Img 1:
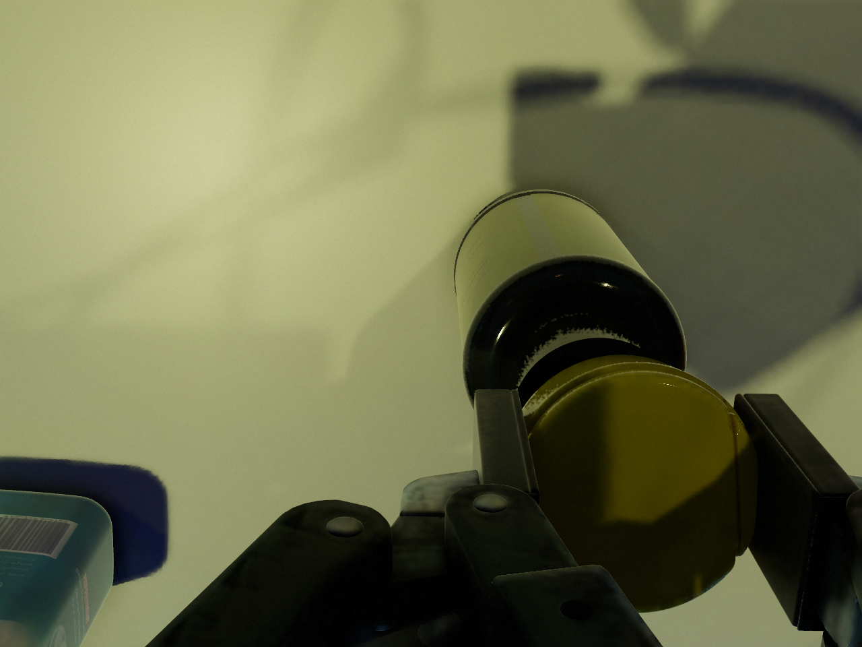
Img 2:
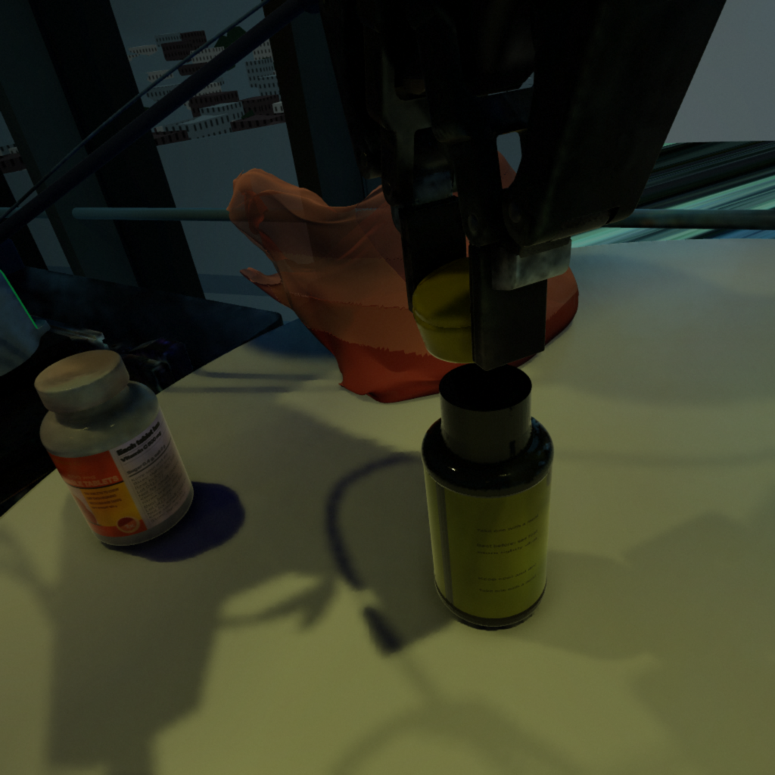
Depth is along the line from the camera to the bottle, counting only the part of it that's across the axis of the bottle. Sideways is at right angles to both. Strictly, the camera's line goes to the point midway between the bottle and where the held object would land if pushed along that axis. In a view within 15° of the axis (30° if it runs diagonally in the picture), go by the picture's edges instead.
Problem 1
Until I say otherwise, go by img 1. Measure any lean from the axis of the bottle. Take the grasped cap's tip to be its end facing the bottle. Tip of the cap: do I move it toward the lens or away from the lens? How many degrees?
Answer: Toward the lens, 11°
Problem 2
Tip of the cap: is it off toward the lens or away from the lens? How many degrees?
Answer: Away from the lens, 11°
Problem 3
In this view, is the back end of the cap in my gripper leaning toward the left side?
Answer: No
